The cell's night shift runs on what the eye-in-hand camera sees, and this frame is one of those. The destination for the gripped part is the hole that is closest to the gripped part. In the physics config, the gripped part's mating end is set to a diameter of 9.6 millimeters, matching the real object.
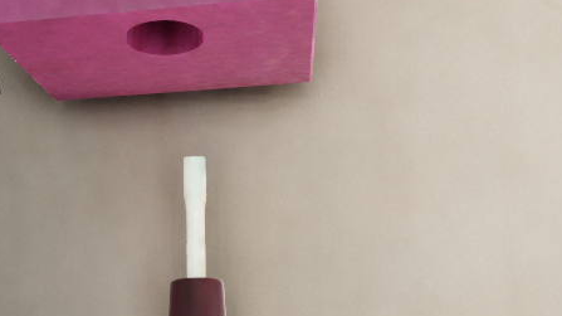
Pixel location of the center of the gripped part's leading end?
[194, 157]
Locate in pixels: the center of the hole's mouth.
[164, 38]
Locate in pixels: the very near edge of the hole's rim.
[163, 20]
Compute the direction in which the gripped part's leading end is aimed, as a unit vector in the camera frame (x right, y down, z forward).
[-0.02, -0.97, 0.23]
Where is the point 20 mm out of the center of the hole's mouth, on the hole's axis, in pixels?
[166, 142]
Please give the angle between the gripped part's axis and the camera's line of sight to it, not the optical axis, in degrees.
73 degrees
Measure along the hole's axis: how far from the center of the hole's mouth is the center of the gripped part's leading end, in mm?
22.8 mm
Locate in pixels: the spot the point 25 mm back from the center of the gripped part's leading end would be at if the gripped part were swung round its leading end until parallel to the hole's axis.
[197, 297]
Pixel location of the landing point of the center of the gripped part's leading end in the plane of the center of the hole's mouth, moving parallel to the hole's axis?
[191, 38]
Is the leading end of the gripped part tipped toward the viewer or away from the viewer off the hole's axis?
away
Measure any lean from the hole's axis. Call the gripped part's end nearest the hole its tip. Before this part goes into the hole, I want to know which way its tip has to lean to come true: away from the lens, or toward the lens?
Toward the lens
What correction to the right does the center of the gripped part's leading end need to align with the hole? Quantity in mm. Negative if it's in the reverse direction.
-5.0
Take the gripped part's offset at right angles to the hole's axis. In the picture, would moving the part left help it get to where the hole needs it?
Yes
